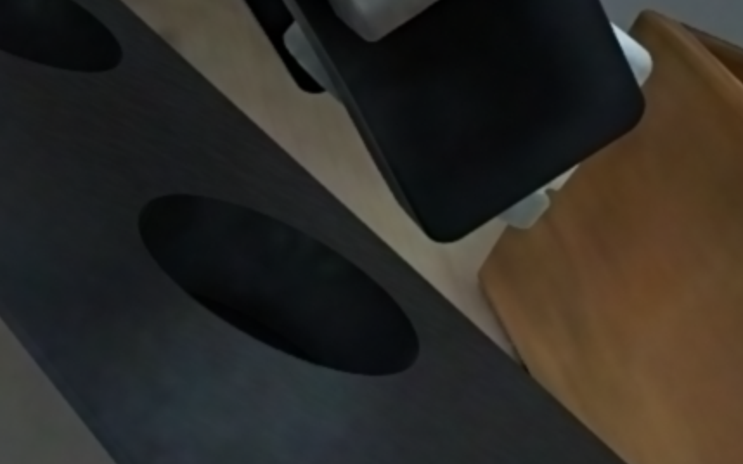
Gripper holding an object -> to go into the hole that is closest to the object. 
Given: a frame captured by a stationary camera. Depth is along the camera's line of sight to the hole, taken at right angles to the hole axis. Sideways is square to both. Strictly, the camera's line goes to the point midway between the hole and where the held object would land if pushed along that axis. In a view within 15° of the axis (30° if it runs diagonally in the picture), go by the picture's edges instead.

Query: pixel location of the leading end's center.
(404, 131)

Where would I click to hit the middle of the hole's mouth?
(278, 280)

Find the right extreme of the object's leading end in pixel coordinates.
(528, 227)

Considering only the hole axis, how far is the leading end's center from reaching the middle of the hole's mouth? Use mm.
19 mm

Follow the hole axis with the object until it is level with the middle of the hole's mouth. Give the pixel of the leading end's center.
(315, 285)

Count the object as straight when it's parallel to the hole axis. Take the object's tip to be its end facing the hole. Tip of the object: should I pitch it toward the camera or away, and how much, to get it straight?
Away, 9°

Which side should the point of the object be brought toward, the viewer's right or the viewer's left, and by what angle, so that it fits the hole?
The viewer's right, 10°

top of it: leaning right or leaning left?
right

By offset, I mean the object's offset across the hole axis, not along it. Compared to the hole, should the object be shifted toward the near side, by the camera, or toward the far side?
Toward the near side, 4 mm.
